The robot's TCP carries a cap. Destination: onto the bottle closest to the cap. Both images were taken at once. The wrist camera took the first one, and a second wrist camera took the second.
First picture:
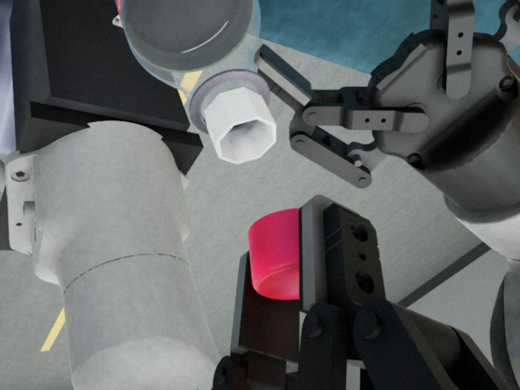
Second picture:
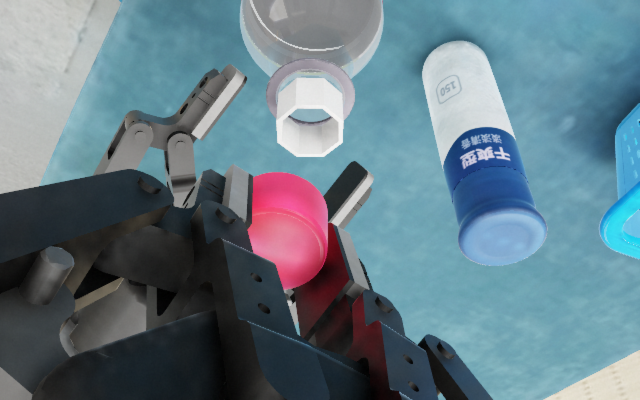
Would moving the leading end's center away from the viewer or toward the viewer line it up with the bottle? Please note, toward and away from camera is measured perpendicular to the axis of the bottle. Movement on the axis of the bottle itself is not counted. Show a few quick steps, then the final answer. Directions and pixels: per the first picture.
The first picture: leading end at (291, 231), bottle at (247, 141)
The second picture: leading end at (279, 214), bottle at (309, 131)
Let g be the gap along the axis, d the offset away from the first picture's camera, and s the offset to the right in the first picture
s ≈ 1.2 mm
In the first picture it looks 33.9 mm out along the axis: 0.77 g + 0.64 d = 33.9
In the second picture it looks -9.0 mm across the axis (right is positive): -0.97 d + 0.24 s = -9.0
Solving: g = 36.1 mm, d = 9.6 mm
Answer: toward
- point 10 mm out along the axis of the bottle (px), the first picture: (255, 161)
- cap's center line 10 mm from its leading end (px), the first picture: (295, 258)
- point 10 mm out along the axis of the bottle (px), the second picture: (309, 150)
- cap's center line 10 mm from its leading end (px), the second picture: (276, 233)
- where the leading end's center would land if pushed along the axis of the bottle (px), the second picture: (284, 139)
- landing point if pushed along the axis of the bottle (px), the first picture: (256, 154)
